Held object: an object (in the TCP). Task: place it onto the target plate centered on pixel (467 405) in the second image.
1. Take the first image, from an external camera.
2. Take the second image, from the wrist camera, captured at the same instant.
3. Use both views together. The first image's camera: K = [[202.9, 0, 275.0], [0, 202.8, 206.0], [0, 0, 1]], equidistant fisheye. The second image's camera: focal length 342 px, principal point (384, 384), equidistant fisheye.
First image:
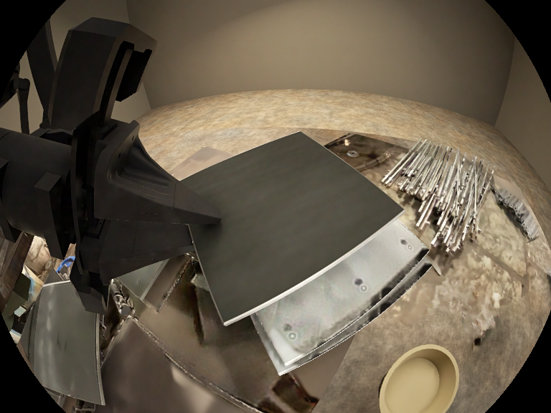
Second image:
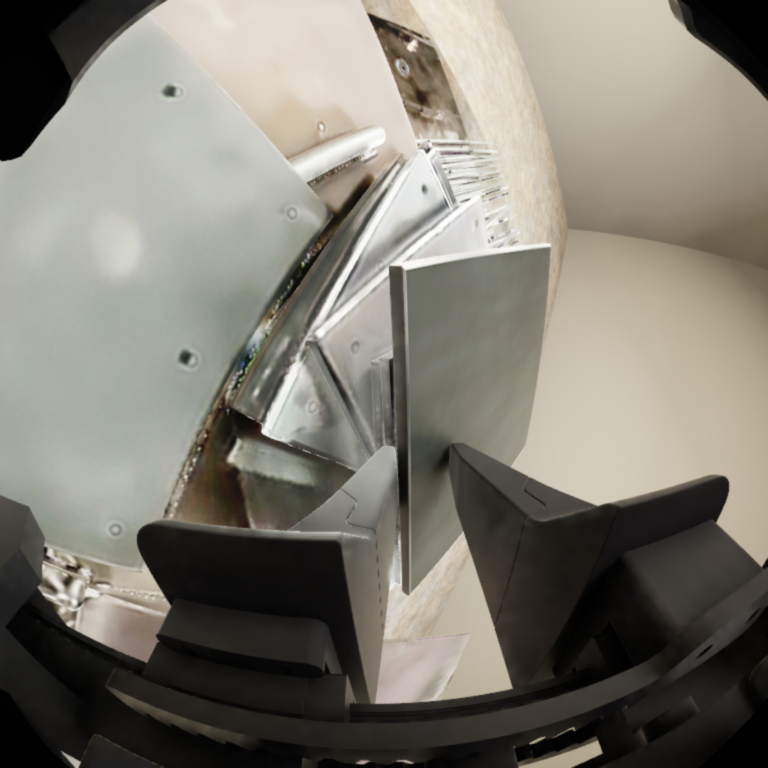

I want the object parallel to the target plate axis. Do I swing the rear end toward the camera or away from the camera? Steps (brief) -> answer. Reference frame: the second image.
If it were straight, the object would be seen about 74° from end-on
It's seen about 71° from end-on
Its rear end leans 74 - 71 = 3° toward the camera, so its leading end points away from the camera
Answer: Away
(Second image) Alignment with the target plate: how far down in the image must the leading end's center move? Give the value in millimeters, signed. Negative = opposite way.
3.9
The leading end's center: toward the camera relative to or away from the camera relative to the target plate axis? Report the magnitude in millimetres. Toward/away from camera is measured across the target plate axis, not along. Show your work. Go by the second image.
The second image: leading end at (490, 401), target plate at (467, 405)
The first image: leading end at (275, 196), target plate at (306, 216)
Let g be the gap along the axis, d the offset away from the second image's camera, and s the offset downward in the second image
s ≈ -3.9 mm
In the second image it looks 8.8 mm out along the axis: 0.94 g + 0.33 d = 8.8
In the first image it looks -21.5 mm across the axis (right is positive): 0.99 d + 0.11 s = -21.5
Solving: g = 16.8 mm, d = -21.3 mm
Answer: Toward, 21.3 mm
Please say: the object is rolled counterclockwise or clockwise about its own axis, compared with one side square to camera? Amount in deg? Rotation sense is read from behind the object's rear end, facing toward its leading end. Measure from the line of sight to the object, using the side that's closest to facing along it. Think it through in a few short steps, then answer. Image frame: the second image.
Across its leading end, its midline runs from (475, 505) to (500, 247)
Square to the camera, that would run from (443, 535) to (526, 264)
So it's rolled about 31° counterclockwise
Answer: Counterclockwise, 31°
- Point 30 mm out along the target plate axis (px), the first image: (308, 184)
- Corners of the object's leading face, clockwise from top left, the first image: (179, 184), (300, 133), (404, 214), (225, 326)
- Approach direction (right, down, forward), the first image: [0.06, 0.70, 0.71]
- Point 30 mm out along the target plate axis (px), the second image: (526, 420)
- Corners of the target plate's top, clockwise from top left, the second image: (387, 359), (510, 287), (500, 423), (400, 555)
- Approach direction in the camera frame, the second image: [-0.80, -0.21, 0.56]
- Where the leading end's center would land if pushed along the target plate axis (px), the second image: (454, 392)
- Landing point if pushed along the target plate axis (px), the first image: (277, 212)
